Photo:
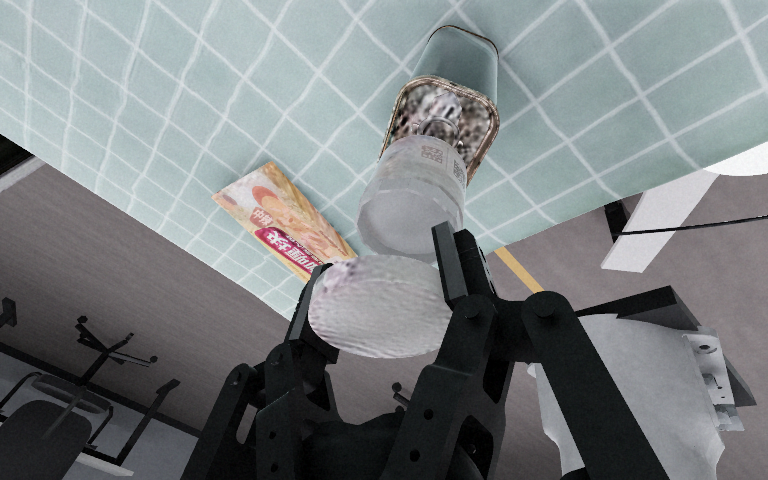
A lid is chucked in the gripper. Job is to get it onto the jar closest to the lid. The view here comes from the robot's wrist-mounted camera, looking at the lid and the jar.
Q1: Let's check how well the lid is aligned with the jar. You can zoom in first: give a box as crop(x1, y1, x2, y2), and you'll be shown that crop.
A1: crop(280, 150, 560, 430)
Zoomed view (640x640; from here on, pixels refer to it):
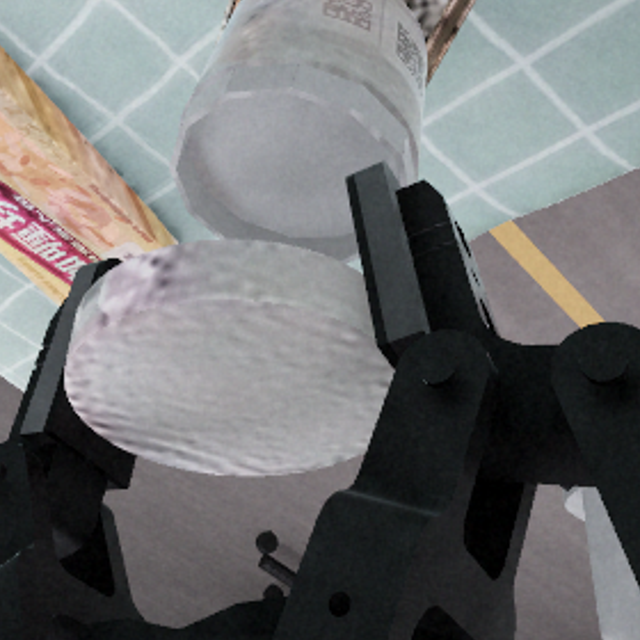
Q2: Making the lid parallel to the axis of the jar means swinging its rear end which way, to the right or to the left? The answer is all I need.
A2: Left
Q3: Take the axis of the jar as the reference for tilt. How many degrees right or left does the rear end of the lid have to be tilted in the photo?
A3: 11° left.
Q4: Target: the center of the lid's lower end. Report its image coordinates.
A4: (239, 343)
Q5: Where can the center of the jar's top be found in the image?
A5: (287, 186)
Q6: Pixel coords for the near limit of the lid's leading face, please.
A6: (269, 240)
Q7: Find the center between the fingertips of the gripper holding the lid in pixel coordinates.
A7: (247, 254)
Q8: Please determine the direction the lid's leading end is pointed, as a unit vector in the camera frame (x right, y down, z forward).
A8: [0.04, -0.74, 0.68]
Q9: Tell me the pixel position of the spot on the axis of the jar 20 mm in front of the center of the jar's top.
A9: (265, 261)
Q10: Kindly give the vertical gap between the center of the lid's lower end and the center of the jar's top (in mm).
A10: 39.0
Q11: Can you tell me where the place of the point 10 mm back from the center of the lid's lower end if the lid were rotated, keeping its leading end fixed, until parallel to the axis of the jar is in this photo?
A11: (224, 395)
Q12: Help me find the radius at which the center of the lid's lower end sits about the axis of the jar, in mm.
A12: 0.6
